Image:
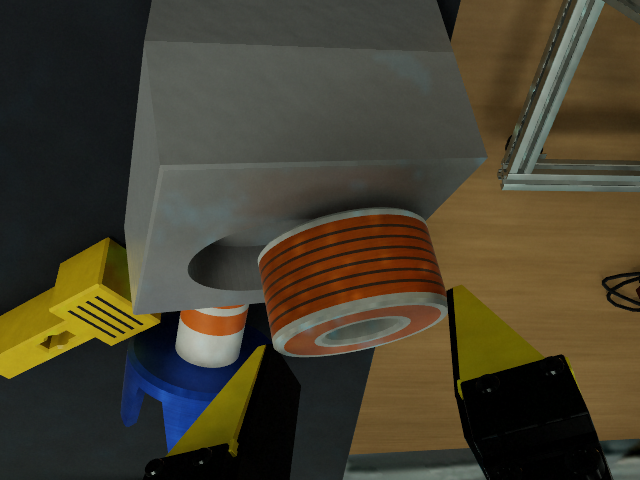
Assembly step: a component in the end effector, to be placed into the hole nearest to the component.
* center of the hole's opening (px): (279, 258)
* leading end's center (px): (342, 244)
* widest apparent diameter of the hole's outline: 182 px
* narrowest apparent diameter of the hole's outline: 64 px
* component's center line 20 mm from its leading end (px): (359, 318)
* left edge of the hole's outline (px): (190, 277)
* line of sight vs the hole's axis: 70°
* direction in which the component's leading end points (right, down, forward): [-0.20, -0.91, 0.36]
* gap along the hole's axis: 1.7 mm
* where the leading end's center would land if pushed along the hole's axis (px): (340, 238)
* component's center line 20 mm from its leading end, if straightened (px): (358, 318)

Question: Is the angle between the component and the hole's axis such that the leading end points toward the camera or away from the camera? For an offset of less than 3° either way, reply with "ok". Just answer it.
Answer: ok

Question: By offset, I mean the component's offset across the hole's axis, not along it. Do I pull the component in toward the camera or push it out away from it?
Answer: Push it out away from the camera, 5.1 mm.

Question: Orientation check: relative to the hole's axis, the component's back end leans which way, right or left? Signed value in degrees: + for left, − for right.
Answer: 0

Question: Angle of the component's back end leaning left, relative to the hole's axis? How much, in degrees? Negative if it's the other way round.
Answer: 0
